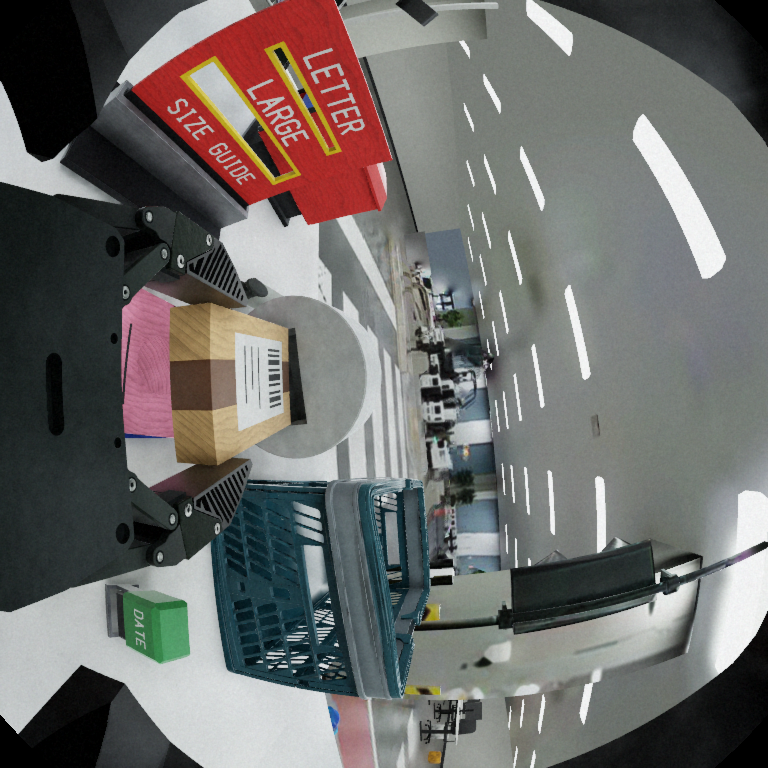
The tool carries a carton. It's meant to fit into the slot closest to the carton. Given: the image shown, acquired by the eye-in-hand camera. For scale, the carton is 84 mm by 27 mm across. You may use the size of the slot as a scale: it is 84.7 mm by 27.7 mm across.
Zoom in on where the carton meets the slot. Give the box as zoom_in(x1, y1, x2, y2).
zoom_in(80, 250, 390, 560)
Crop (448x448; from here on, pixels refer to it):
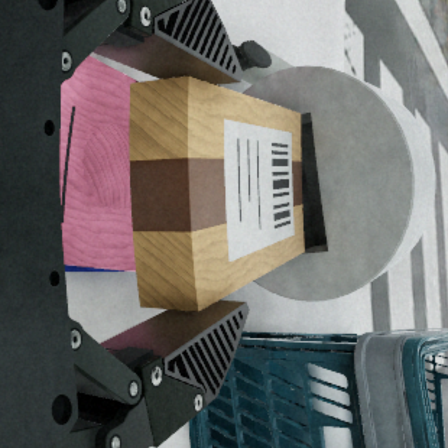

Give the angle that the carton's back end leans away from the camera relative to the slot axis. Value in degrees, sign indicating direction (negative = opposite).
-10

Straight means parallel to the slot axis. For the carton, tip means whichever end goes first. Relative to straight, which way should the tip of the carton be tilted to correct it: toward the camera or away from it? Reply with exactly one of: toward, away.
toward

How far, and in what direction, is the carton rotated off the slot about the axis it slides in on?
6 degrees clockwise

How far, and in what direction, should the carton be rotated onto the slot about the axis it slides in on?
6 degrees counterclockwise

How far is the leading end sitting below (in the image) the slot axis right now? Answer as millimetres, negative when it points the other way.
-1.6

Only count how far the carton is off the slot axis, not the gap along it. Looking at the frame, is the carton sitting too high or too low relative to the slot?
Too high

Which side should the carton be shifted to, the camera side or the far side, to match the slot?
The camera side, 9.7 mm.

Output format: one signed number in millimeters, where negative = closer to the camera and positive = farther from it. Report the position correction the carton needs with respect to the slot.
-9.7

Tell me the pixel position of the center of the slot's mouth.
(298, 184)

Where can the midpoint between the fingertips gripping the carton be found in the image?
(230, 192)

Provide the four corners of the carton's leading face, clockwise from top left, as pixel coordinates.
(259, 115), (300, 113), (304, 251), (264, 251)

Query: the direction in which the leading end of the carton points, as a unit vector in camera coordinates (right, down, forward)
[0.03, -0.05, 1.00]

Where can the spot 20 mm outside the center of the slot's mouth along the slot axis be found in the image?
(282, 185)

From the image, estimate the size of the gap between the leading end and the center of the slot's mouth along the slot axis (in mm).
4.7

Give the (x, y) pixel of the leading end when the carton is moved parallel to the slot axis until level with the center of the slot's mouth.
(284, 183)

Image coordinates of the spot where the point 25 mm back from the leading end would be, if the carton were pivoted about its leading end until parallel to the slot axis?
(259, 184)

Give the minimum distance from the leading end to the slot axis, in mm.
9.8
